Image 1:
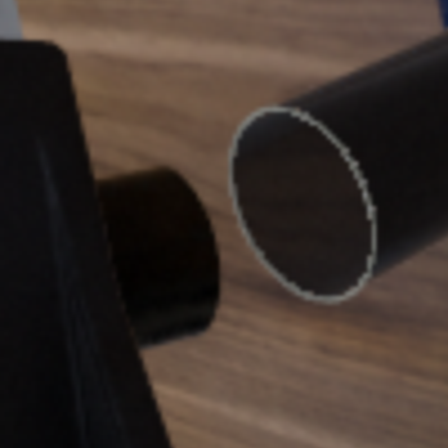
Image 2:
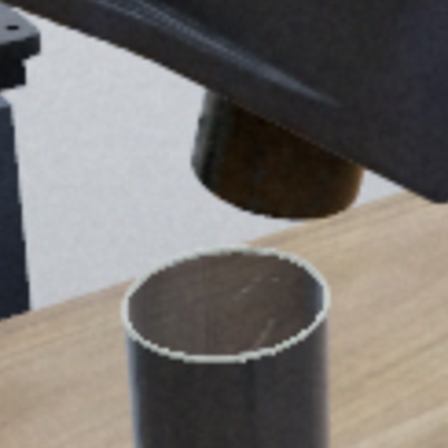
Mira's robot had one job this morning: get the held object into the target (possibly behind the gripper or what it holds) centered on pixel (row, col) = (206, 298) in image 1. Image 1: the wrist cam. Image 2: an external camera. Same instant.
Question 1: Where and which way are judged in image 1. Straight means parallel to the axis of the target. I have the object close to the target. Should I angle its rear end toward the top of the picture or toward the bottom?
Bottom

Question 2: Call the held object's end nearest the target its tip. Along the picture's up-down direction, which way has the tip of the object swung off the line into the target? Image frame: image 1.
Downward

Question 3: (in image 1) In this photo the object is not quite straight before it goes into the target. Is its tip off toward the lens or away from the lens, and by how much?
Toward the lens, 7°

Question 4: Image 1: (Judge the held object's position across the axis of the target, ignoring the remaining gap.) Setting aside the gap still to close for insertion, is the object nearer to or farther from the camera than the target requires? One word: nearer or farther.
farther

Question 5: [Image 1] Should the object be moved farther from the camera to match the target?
No
